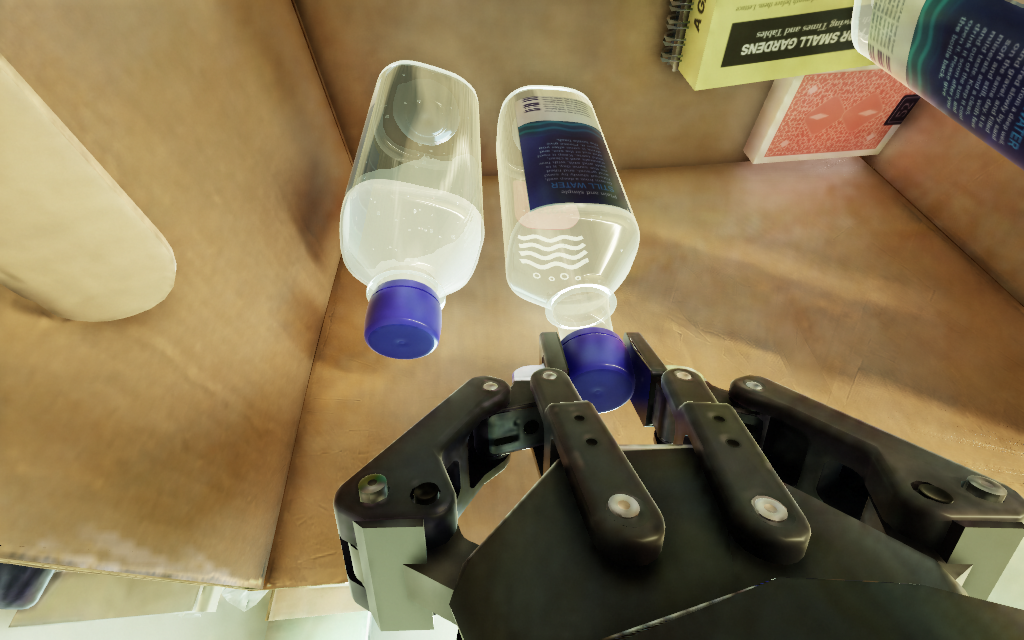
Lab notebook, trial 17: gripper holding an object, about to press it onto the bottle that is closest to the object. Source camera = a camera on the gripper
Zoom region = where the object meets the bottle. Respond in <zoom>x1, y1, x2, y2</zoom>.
<zoom>510, 280, 670, 440</zoom>
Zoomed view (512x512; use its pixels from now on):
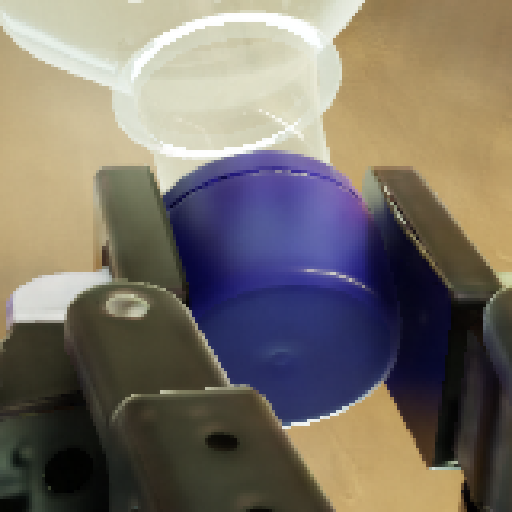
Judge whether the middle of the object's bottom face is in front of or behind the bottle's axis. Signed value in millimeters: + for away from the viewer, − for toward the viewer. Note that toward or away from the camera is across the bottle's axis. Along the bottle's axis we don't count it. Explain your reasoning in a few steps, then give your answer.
Leading end at x=254, y=229, bottle at x=249, y=197
Gap along the axis ≈ 8.7 mm
Pushed straight on, it lands at x=242, y=173
Its miss has a component of 24.5 px toward the viewer
Scale that way ≈ 3.94 px/mm
Offset = 24.5 / 3.94 = 6.2 mm
Answer: -6.2
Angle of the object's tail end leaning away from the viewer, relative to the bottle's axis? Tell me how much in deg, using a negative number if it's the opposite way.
-14
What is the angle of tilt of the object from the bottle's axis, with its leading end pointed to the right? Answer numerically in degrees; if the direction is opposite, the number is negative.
0
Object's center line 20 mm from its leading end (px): x=278, y=348
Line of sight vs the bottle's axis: 58°
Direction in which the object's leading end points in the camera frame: [0.00, -0.64, 0.77]
